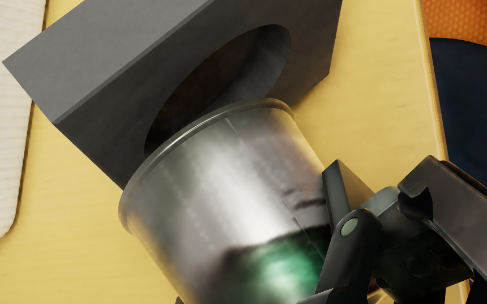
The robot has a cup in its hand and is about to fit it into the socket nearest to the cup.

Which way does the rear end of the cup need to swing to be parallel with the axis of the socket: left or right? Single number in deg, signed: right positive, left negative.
6

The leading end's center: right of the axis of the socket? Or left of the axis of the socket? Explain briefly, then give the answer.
Leading end at (210, 170), socket at (221, 100)
Gap along the axis ≈ 18.6 mm
Pushed straight in, it lands at (176, 133)
Its miss has a component of 55.1 px left
Scale that way ≈ 2.82 px/mm
Offset = 55.1 / 2.82 = 19.5 mm
So: Left

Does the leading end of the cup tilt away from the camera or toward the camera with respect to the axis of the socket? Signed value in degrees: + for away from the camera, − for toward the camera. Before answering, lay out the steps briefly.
If it were straight, the cup would be seen about 73° from end-on
It's seen about 65° from end-on
Its rear end leans 73 - 65 = 8° toward the camera, so its leading end points away from the camera
So: 8

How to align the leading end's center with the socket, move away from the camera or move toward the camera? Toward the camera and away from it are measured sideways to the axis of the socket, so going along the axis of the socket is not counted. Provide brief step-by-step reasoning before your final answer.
Leading end at (210, 170), socket at (221, 100)
Gap along the axis ≈ 18.6 mm
Pushed straight in, it lands at (176, 133)
Its miss has a component of 7.1 px toward the camera
Scale that way ≈ 1.04 px/mm
Offset = 7.1 / 1.04 = 6.8 mm
So: Away
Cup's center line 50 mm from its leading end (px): (297, 295)
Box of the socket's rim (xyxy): [144, 24, 291, 167]
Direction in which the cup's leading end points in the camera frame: [-0.54, -0.71, 0.44]
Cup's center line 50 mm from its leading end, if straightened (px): (314, 284)
